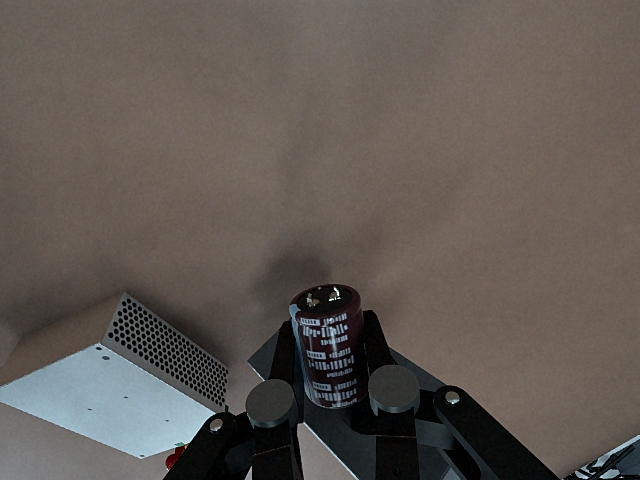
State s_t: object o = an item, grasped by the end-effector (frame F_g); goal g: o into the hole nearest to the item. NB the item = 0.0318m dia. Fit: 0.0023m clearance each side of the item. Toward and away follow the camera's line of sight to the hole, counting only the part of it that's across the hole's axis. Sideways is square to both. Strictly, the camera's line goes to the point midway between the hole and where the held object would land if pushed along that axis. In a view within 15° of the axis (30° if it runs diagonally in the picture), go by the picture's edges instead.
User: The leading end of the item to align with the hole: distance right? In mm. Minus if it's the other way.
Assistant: 11
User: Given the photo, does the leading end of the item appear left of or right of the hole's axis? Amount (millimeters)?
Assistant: Left, 11 mm
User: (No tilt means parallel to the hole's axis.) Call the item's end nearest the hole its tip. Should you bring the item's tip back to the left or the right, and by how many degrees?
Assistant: The right, 17°
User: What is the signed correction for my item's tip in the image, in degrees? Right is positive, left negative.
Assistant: 17°
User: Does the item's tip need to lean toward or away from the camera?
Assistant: It needs to lean away from the camera.
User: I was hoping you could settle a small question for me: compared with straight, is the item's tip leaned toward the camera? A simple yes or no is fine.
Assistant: Yes
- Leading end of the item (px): (338, 385)
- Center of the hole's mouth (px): (371, 397)
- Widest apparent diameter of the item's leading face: 66 px
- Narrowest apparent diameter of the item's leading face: 45 px
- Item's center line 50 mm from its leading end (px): (323, 290)
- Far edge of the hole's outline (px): (354, 369)
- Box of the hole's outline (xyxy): [336, 364, 407, 434]
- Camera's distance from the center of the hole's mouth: 20.7 cm
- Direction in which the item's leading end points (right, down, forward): [0.15, 0.94, 0.30]
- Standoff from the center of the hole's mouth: 21 mm
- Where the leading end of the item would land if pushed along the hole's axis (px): (349, 404)
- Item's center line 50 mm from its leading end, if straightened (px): (301, 325)
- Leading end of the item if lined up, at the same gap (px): (361, 377)
